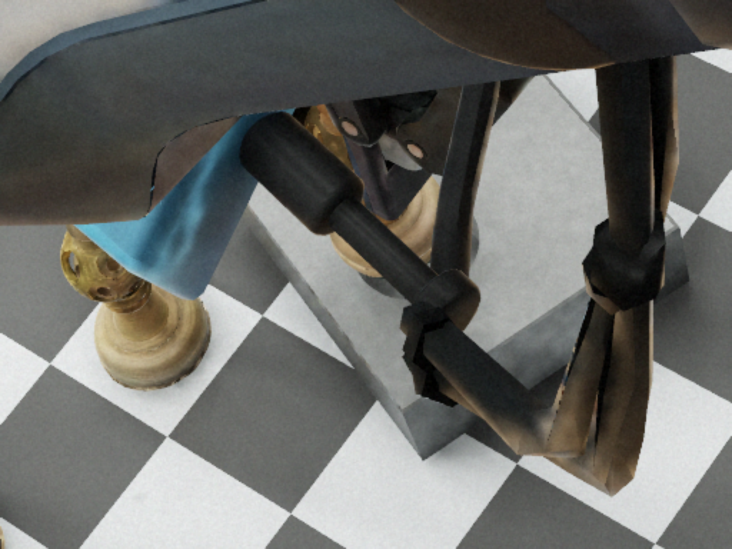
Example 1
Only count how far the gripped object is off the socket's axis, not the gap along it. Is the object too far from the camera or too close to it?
Too close to the camera, by 2.4 mm.

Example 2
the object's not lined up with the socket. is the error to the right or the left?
to the left

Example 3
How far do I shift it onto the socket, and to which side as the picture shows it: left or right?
4.0 mm to the right

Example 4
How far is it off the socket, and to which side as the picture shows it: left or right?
4.0 mm to the left
